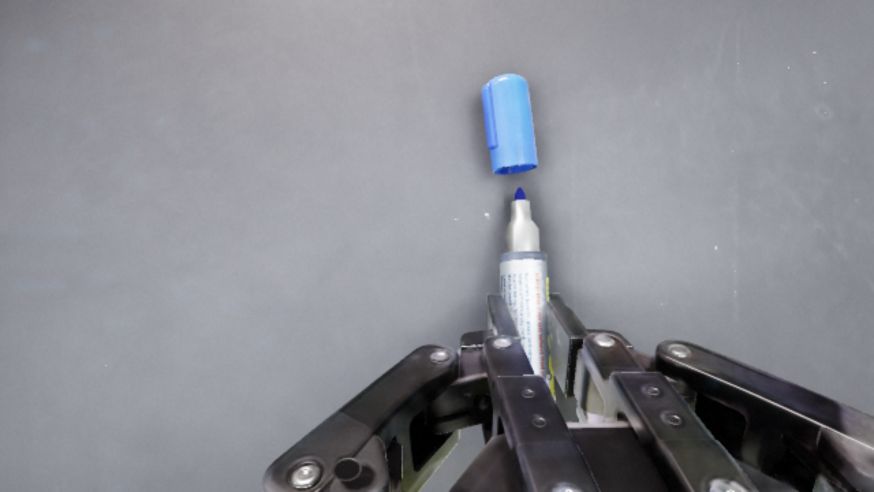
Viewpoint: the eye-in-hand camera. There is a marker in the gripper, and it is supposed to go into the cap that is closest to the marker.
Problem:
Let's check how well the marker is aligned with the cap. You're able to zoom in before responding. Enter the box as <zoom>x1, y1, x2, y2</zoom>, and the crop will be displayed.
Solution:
<zoom>460, 150, 600, 290</zoom>
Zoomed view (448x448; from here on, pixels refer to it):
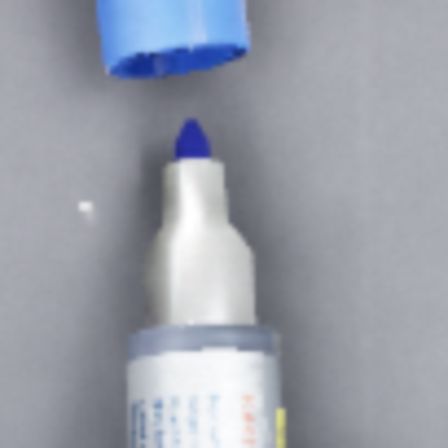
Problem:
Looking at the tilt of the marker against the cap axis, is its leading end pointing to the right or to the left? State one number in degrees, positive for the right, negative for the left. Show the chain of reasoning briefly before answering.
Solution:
Leading end at (190, 119)
30 mm back along its center line: (201, 358)
If it were straight, that would be at (220, 360)
The difference has a component of 17.8 px to the left
At about 8.41 px/mm, that's 17.8 / 8.41 = 2.1 mm
Its tail end leans asin(2.1 / 30) = 4° that way, so its leading end points to the right
Final answer: 4
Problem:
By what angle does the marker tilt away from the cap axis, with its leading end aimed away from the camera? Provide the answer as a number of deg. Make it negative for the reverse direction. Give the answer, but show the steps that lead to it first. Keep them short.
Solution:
If it were straight, the marker would be seen about 81° from end-on
It's seen about 71° from end-on
Its tail end leans 81 - 71 = 10° nearer to the camera, so its leading end points further from the camera
Final answer: 10
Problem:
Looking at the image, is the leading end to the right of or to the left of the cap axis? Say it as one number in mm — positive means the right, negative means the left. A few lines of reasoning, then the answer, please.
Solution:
Leading end at (190, 119), cap at (176, 62)
Gap along the axis ≈ 7.0 mm
Pushed straight in, it lands at (183, 64)
Its miss has a component of 6.6 px to the right
Scale that way ≈ 8.27 px/mm
Offset = 6.6 / 8.27 = 0.8 mm
Final answer: 0.8
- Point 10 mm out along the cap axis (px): (186, 142)
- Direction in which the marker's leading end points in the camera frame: [-0.01, -0.98, 0.21]
